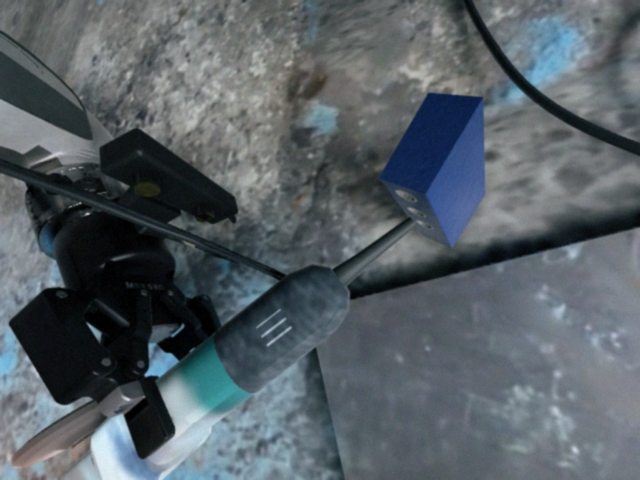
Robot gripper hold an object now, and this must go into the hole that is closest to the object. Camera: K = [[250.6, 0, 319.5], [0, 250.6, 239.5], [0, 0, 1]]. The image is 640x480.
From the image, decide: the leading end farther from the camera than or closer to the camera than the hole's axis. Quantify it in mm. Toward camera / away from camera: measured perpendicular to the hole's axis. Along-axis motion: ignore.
Hard to tell from this view: somewhere between 2.0 mm farther and 14.0 mm farther. I'd look again from closer, or from another side.
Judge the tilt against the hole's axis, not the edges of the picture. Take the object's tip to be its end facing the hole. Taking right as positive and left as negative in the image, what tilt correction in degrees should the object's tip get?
-21°
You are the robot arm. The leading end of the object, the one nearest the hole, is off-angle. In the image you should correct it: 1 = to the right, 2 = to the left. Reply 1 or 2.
2
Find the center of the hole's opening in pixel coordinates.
[416, 212]
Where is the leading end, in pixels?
[412, 221]
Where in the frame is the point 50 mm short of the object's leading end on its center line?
[353, 267]
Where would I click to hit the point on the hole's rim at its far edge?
[415, 213]
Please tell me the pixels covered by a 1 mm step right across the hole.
1.6
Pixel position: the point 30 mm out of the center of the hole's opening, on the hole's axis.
[392, 252]
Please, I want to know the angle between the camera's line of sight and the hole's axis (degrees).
77 degrees
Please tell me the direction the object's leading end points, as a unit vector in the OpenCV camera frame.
[0.79, -0.61, -0.04]
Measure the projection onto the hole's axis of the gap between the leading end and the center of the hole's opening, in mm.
5.6 mm
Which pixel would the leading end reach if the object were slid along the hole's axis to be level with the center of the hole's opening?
[416, 214]
